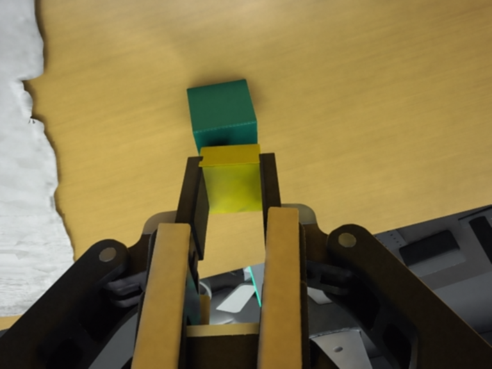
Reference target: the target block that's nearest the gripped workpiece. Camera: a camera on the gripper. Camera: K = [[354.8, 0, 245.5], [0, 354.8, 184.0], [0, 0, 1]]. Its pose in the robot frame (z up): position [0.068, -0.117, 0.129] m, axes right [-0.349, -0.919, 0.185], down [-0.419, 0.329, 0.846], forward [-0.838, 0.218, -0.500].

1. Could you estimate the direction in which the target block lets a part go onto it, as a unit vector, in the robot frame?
[0.00, 0.00, -1.00]

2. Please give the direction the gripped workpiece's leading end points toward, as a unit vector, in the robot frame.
[-0.40, -0.01, -0.92]

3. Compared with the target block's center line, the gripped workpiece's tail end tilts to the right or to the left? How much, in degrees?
7 deg left

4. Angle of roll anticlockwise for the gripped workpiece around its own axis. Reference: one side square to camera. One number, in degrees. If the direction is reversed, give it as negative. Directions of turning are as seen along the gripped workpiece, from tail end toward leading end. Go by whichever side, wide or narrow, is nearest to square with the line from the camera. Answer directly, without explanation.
+5

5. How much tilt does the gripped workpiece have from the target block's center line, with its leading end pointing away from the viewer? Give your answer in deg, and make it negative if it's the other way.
+23

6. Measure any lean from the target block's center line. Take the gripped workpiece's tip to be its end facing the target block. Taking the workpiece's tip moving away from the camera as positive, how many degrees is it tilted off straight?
23°

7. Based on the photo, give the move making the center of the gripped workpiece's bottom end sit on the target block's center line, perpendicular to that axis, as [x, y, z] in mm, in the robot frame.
[-0.3, 0.2, 0.0]
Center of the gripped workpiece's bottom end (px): (232,169)
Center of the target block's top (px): (227,145)
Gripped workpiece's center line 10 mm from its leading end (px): (232,182)
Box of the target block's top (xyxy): [192, 120, 258, 166]
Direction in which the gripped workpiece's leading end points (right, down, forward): [-0.02, -0.61, 0.79]
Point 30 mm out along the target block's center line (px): (238,200)
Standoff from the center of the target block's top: 14.2 mm
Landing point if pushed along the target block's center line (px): (227,144)
